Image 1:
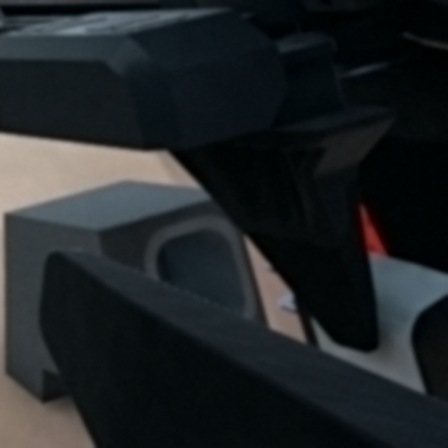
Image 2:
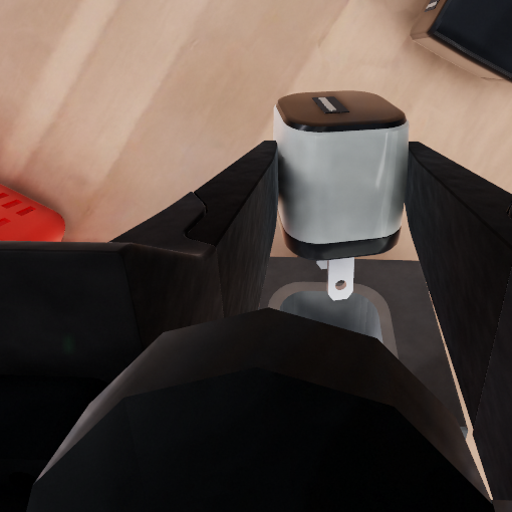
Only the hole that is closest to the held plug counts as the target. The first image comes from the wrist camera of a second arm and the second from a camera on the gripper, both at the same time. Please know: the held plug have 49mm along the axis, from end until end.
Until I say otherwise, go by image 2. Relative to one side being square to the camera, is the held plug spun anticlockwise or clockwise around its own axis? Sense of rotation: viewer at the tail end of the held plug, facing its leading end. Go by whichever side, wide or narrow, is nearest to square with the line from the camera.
Anticlockwise
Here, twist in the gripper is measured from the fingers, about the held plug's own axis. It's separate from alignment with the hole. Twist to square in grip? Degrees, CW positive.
+13°
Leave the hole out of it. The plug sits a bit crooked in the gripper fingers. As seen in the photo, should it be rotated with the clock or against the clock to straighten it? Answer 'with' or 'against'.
with
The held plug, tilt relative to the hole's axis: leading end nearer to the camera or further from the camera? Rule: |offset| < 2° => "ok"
Nearer
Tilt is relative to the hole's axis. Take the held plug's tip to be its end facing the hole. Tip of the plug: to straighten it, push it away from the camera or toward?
Away
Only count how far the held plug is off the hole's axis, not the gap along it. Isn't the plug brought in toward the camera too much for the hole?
Yes
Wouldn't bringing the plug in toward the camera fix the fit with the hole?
No
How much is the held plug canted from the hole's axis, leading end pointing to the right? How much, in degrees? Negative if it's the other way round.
1
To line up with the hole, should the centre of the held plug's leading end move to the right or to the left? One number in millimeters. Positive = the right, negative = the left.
-0.4
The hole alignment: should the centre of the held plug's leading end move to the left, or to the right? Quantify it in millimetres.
Left, 0.4 mm
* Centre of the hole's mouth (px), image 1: (200, 281)
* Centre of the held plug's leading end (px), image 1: (276, 281)
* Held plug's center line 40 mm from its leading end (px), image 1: (422, 334)
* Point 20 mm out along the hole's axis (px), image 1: (255, 293)
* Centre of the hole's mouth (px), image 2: (329, 334)
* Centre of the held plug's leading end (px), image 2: (333, 281)
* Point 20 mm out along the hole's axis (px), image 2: (331, 287)
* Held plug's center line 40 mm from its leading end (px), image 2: (336, 140)
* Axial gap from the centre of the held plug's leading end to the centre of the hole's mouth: 28.4 mm
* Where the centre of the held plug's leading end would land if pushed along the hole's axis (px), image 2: (329, 351)
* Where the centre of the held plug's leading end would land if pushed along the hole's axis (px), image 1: (196, 265)
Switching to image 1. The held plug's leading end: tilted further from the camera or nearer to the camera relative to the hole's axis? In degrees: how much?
Nearer, 4°
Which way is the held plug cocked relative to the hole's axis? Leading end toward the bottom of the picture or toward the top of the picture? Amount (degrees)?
Up, 9°
